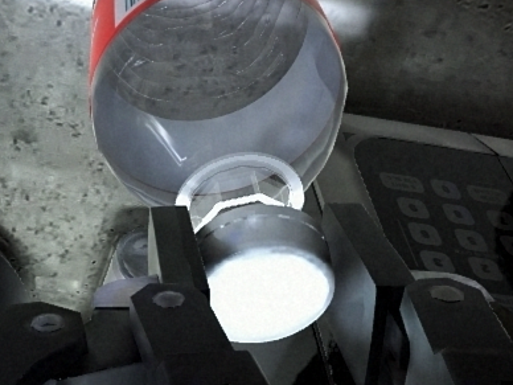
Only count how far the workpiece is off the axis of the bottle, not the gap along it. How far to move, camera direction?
8.7 mm away from the camera.
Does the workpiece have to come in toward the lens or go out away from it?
out
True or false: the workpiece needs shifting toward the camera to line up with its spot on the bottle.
False
